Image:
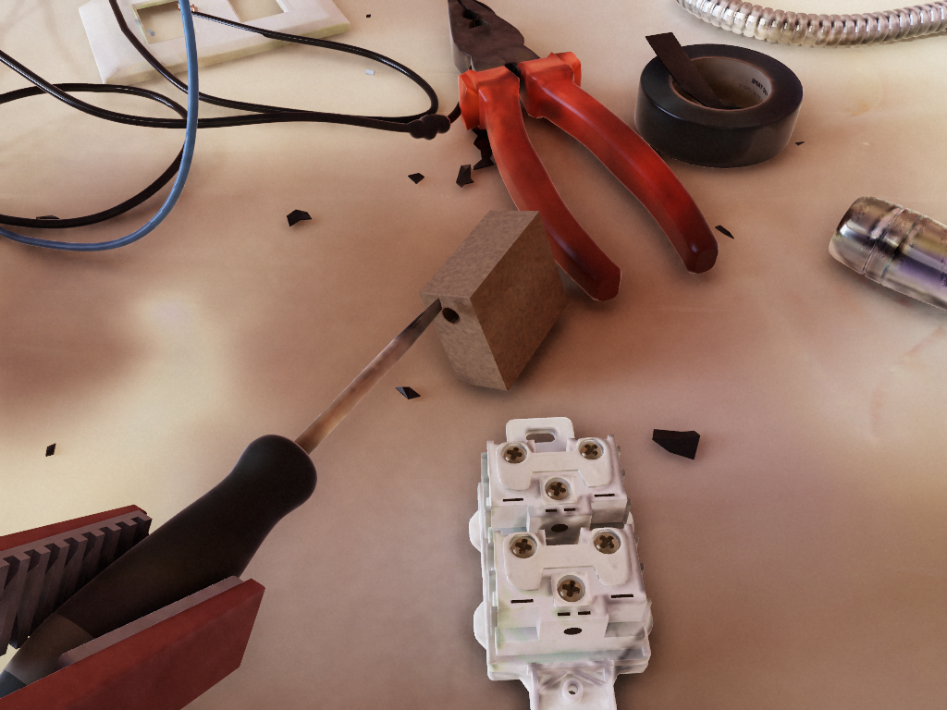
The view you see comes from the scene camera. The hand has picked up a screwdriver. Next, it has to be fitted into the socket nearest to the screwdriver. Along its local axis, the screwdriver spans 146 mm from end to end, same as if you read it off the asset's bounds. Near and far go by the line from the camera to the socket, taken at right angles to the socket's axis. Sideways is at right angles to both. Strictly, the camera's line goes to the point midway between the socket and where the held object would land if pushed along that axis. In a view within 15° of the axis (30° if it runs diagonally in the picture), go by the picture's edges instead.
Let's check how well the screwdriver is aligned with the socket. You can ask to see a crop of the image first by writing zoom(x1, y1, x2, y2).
zoom(340, 230, 510, 400)
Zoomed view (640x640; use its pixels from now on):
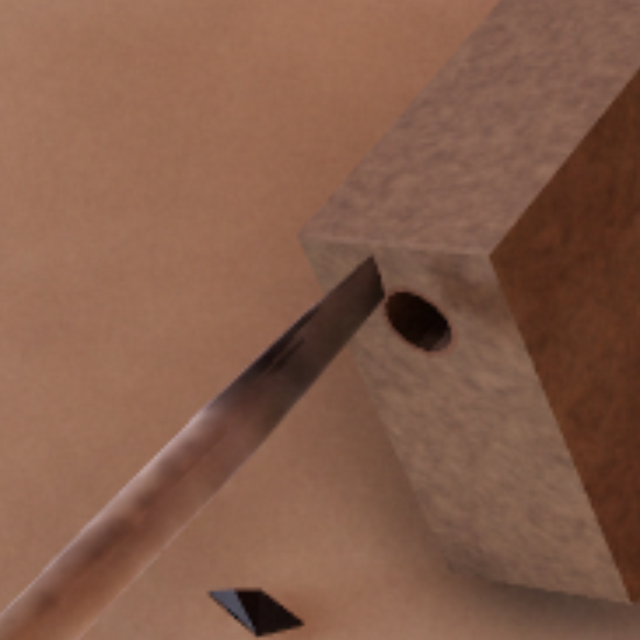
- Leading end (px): (377, 277)
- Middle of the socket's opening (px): (418, 322)
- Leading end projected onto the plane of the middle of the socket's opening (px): (397, 253)
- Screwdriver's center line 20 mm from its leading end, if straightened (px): (229, 454)
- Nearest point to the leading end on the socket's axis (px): (398, 346)

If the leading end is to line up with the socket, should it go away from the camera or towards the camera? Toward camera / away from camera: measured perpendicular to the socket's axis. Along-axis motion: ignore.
Away

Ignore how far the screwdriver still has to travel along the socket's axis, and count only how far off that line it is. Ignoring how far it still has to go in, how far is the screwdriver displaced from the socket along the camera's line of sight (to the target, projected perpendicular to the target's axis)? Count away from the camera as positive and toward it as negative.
-5.2 mm

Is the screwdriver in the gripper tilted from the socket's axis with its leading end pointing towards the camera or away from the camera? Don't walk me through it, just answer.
Away

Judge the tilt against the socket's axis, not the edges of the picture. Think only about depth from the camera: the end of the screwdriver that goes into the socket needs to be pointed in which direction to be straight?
Toward the camera
